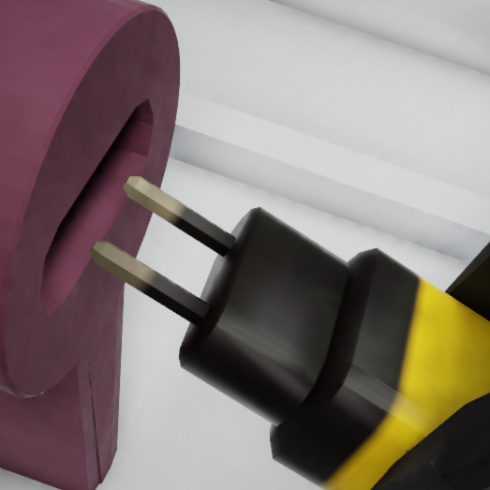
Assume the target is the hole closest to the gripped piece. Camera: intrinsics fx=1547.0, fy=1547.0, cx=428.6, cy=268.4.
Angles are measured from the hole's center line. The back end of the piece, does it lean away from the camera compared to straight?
Yes
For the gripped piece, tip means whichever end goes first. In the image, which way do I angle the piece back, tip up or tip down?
Tip down
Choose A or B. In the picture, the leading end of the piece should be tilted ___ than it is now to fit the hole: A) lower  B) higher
A
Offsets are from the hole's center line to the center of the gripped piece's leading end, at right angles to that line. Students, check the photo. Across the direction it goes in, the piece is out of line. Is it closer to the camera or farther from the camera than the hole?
Closer
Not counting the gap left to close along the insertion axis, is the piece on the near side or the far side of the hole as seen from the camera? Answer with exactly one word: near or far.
near
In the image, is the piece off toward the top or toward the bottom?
Bottom
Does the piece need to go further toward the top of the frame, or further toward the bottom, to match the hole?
Further toward the top
